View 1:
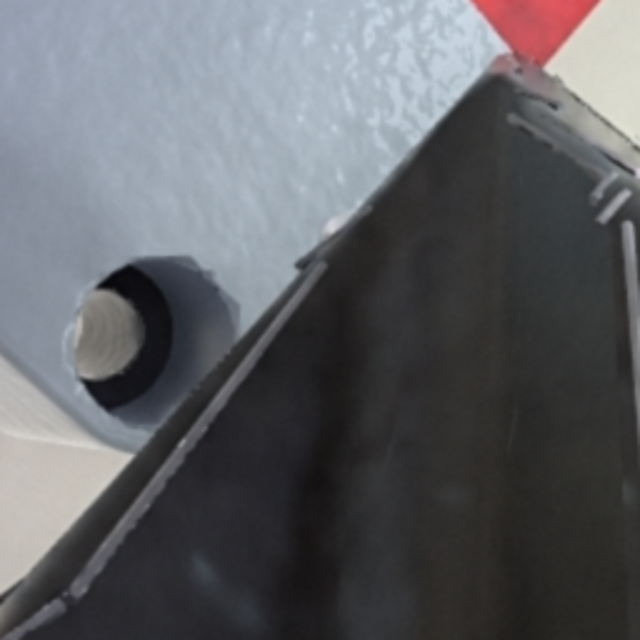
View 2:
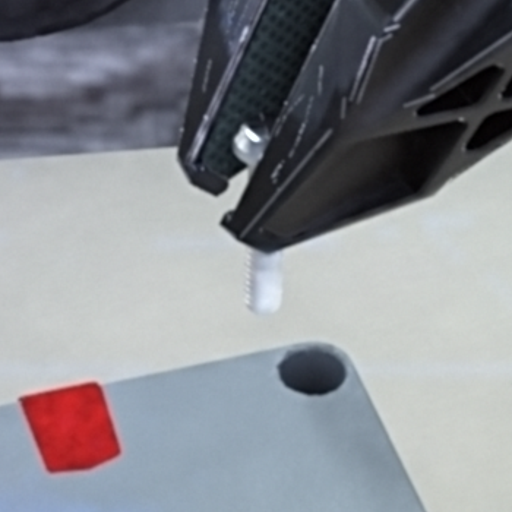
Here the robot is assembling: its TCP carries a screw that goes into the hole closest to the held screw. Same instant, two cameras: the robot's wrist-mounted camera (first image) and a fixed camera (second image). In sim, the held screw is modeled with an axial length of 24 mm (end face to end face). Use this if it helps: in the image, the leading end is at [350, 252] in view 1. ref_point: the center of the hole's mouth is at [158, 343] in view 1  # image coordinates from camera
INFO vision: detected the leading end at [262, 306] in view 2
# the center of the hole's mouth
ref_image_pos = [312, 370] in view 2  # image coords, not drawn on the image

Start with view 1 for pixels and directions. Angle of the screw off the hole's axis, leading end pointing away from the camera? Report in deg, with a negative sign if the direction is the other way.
-1

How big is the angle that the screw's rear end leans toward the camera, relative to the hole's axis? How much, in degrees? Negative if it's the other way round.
-1

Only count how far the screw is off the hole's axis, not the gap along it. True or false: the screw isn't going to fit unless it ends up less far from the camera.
True

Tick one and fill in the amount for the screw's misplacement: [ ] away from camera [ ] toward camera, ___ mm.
Away from camera, 3.9 mm

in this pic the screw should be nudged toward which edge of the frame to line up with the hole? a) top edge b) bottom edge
b
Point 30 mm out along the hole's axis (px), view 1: [469, 385]
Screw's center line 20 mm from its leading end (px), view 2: [267, 156]
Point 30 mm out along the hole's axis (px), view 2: [316, 170]
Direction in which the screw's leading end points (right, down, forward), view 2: [-0.10, 0.73, 0.68]
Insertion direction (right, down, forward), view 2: [-0.07, 0.67, 0.73]
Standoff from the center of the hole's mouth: 12.1 mm
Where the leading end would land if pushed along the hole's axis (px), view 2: [263, 381]
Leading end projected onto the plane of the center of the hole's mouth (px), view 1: [241, 250]

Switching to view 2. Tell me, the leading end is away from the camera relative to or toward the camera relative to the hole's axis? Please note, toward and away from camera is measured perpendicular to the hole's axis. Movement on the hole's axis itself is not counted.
Toward

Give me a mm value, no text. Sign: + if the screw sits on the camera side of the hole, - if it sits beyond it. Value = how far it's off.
1.9

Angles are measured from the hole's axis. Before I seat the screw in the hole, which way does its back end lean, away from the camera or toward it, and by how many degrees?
Away from the camera, by 4 degrees.

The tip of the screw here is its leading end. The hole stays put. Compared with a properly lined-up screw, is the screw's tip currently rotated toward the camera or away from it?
The tip is rotated 4° toward the camera.
